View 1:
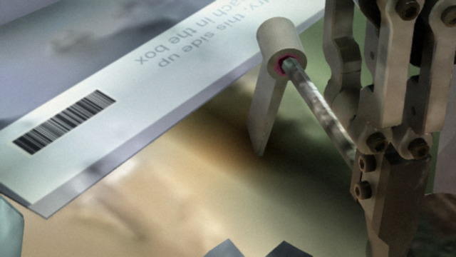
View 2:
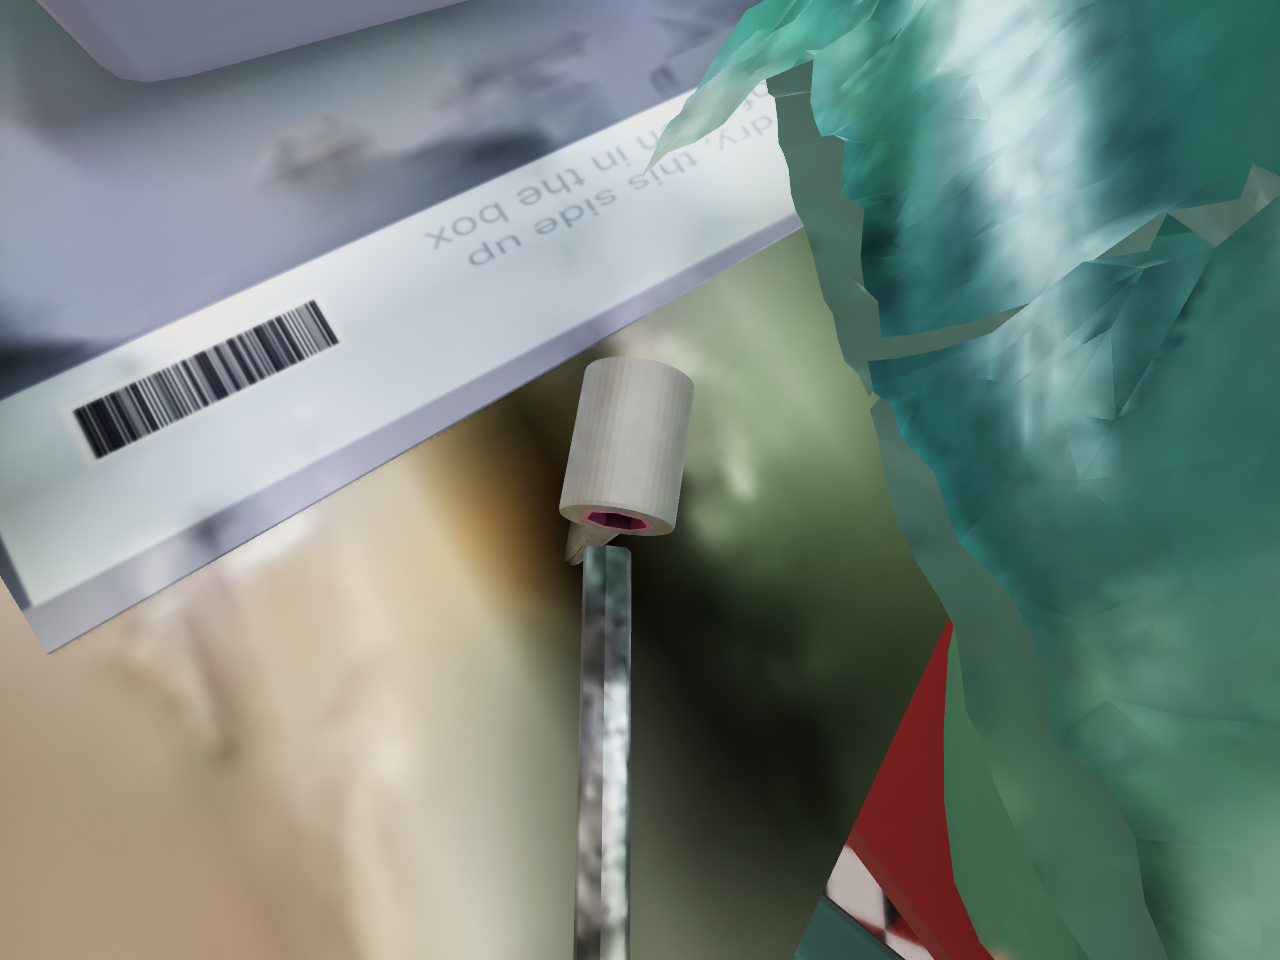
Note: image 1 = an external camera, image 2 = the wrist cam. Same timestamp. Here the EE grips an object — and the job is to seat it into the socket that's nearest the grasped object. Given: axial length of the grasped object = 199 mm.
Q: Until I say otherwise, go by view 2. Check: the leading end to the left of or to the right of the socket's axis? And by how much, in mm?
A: left, 0.6 mm
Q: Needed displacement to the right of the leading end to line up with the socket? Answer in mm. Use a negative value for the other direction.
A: 0.6
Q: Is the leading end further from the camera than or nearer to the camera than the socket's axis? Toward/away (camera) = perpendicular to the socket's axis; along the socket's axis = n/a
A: nearer
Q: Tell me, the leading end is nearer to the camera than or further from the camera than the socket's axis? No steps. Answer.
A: nearer
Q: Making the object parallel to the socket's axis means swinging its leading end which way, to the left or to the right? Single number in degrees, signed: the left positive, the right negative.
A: -8
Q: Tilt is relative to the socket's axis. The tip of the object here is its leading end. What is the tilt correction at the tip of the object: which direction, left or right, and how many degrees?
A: Right, 8°
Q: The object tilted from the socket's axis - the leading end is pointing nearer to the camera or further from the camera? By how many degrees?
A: 0 degrees
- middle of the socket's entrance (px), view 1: [287, 64]
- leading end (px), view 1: [289, 63]
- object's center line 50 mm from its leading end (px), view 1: [338, 144]
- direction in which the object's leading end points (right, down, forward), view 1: [-0.32, -0.62, 0.72]
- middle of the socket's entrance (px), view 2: [616, 521]
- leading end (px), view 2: [607, 549]
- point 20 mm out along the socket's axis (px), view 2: [592, 665]
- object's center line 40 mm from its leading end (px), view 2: [601, 883]
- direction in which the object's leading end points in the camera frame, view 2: [0.01, -0.96, 0.27]
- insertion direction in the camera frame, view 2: [0.15, -0.95, 0.28]
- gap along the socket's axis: 5.0 mm
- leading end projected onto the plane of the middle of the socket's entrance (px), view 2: [613, 513]
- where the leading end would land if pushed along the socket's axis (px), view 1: [286, 56]
